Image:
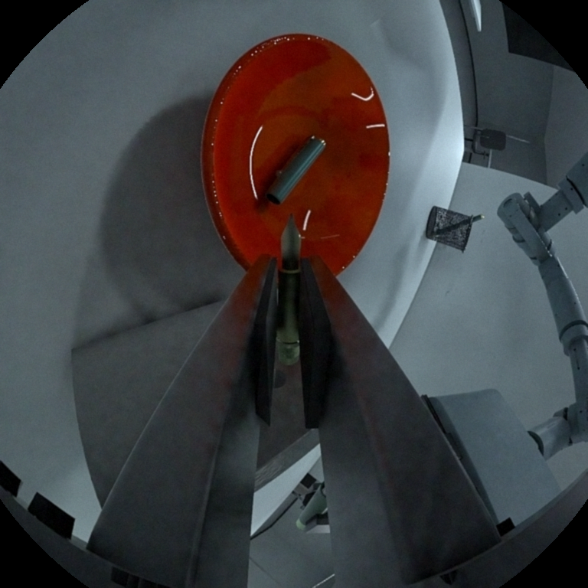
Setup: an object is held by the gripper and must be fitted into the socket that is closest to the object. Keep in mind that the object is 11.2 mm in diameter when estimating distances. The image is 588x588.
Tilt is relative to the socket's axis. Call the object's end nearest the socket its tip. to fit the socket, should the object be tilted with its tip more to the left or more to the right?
left
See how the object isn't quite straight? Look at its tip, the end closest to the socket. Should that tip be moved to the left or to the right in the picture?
Left
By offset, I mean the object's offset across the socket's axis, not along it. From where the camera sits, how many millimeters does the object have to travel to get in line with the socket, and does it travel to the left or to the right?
6 mm, to the left
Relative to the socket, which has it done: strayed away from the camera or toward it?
away
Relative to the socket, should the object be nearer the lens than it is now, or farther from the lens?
Nearer
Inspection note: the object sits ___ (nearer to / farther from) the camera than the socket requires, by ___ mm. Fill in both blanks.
Farther from, 5 mm
